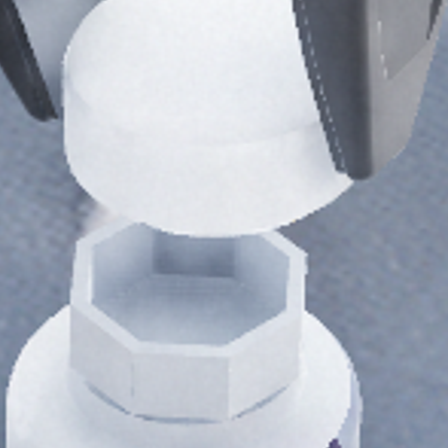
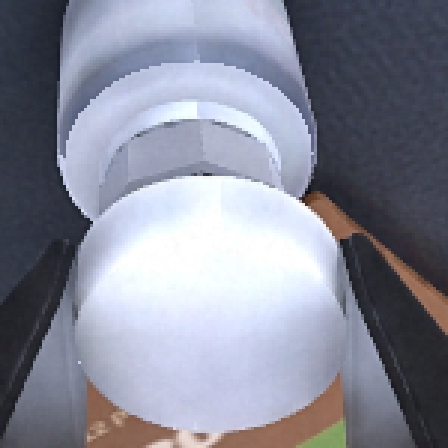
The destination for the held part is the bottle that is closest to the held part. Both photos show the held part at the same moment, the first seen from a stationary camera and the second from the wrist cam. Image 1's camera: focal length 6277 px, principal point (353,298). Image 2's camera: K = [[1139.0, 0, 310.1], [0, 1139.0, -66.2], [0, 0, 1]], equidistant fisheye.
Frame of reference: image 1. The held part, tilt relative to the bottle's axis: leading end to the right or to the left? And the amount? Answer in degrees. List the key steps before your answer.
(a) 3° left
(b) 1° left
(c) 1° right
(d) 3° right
Leading end at (218,153)
10 mm back along its center line: (216,61)
If it were straight, that would be at (221,65)
The difference has a component of 5.2 px to the left
At about 11.48 px/mm, that's 5.2 / 11.48 = 0.5 mm
Its tail end leans asin(0.5 / 10) = 3° that way, so its leading end points to the right
So: d

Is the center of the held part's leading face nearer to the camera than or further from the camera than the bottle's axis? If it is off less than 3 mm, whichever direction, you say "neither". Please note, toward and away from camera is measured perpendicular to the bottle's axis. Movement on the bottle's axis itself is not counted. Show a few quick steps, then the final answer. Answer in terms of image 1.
Image 1: leading end at (218,153), bottle at (188,278)
Image 2: leading end at (208,270), bottle at (196,236)
Let g be the gap along the axis, d the offset away from image 1's camera, and s the offset to the right in image 1
s ≈ 2.4 mm
In image 1 it looks 11.1 mm out along the axis: 0.75 g + 0.66 d = 11.1
In image 2 it looks 3.5 mm out along the axis: 0.68 g - 0.7 d - 0.21 s = 3.5
Solving: g = 10.7 mm, d = 4.7 mm
So: Further

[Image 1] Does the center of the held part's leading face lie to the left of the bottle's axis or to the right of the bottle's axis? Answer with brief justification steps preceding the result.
Leading end at (218,153), bottle at (188,278)
Gap along the axis ≈ 10.7 mm
Pushed straight on, it lands at (216,244)
Its miss has a component of 27.5 px to the right
Scale that way ≈ 11.24 px/mm
Offset = 27.5 / 11.24 = 2.4 mm
So: Right

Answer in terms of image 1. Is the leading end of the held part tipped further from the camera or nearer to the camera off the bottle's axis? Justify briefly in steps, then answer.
If it were straight, the held part would be seen about 50° from end-on
It's seen about 53° from end-on
Its tail end leans 53 - 50 = 3° further from the camera, so its leading end points nearer to the camera
So: Nearer

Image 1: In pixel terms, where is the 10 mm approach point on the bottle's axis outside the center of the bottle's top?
(190,192)

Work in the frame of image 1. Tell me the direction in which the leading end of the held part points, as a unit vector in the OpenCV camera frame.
[0.01, 0.78, 0.62]

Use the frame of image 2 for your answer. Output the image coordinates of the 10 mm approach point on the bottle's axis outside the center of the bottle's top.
(202,300)

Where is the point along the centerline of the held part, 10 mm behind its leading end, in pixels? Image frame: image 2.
(210,340)

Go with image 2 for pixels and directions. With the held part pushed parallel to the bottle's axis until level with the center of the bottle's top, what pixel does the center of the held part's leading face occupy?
(201,202)

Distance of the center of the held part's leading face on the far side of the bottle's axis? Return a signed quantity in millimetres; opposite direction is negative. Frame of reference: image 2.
-5.1
